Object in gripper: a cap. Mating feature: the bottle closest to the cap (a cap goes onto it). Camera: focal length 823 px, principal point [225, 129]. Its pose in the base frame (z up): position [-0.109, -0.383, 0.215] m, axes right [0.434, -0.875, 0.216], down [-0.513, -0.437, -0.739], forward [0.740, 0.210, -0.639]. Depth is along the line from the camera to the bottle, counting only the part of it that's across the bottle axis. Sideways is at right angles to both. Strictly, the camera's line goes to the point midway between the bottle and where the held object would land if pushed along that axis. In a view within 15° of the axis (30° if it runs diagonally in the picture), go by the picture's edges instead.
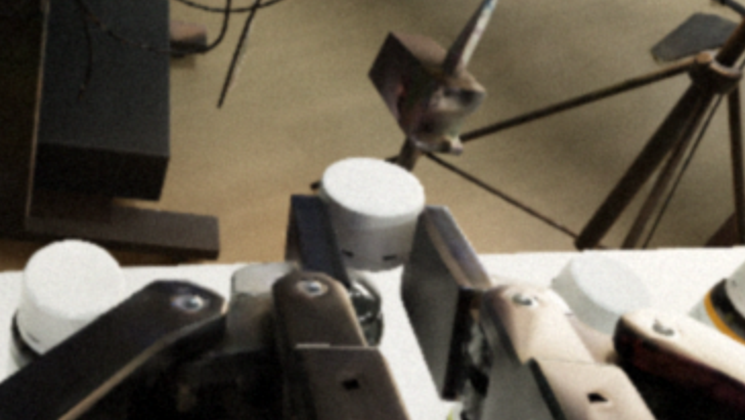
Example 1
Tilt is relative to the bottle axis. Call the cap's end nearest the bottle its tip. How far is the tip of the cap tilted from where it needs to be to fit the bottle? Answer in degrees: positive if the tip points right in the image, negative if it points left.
+11.6°
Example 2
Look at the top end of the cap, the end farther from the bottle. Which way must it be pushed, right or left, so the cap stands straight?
Right
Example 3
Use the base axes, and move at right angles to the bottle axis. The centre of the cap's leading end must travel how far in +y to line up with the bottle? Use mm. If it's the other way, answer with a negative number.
-2.7
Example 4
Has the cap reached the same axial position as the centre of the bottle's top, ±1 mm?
no
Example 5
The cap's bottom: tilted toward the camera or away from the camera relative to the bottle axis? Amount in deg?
toward, 5.2°
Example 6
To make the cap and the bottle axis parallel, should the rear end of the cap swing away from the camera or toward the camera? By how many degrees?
toward, 5.2°
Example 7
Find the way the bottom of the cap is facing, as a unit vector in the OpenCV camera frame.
[-0.07, 0.85, 0.52]
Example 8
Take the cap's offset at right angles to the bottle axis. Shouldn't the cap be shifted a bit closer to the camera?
No
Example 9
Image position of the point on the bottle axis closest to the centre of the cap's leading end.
[384, 223]
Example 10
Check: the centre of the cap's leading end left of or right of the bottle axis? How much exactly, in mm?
left, 2.7 mm
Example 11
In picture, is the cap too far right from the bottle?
No
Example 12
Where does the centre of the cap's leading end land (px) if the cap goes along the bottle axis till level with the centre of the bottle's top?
[328, 308]
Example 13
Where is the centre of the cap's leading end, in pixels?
[362, 238]
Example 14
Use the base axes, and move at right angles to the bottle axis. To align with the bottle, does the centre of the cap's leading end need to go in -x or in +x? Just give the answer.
+x
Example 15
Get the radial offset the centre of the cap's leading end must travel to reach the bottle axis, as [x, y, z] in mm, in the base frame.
[7.5, -2.7, 0.0]
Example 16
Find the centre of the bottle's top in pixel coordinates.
[349, 292]
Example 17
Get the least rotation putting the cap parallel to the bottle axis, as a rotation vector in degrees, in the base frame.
[12, -5, 0]
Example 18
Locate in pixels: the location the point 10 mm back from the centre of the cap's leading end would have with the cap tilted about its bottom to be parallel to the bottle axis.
[378, 206]
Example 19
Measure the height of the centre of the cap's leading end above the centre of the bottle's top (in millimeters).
24.2 mm
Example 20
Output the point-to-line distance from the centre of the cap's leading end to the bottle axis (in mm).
8.0 mm
